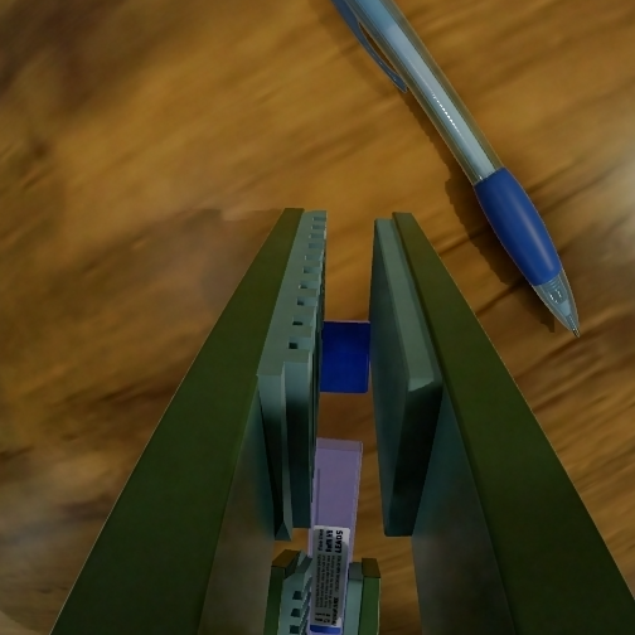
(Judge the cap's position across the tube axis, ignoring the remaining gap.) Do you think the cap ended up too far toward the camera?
Yes
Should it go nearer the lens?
No
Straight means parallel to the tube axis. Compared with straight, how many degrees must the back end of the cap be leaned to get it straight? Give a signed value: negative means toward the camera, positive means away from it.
-11°
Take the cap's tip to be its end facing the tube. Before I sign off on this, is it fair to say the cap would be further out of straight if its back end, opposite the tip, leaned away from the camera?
Yes
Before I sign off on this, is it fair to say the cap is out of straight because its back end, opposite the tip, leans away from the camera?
Yes
